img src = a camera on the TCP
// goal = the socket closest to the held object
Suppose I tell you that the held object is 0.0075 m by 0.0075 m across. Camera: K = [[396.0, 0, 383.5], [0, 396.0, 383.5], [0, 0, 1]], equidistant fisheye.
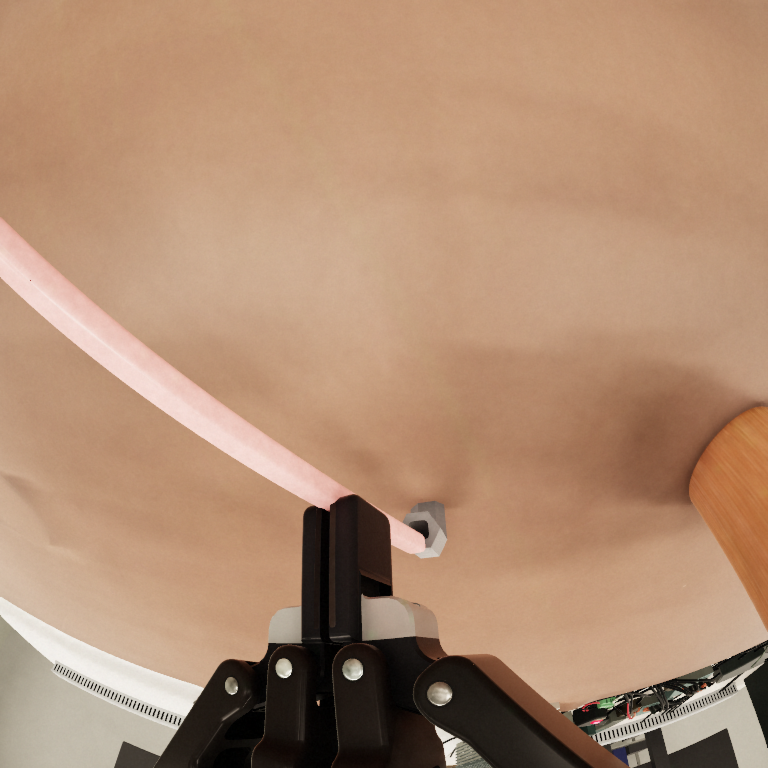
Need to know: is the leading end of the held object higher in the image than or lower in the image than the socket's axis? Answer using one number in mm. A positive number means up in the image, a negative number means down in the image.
-6.3
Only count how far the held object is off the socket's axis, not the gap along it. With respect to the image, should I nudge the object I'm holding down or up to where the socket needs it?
up
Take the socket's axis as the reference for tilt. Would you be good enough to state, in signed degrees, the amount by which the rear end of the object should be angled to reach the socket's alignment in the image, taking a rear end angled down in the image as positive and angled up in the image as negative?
+5°
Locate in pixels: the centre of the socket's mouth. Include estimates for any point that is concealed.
[418, 530]
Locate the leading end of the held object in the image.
[418, 545]
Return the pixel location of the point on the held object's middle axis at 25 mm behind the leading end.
[390, 530]
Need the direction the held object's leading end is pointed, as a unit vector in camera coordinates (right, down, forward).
[0.45, 0.54, 0.71]
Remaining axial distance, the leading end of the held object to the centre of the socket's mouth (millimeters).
Hard to tell when looking along the axis: about 0 to 13 mm. A side view would help.
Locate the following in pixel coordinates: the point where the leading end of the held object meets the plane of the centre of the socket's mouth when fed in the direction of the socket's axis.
[418, 545]
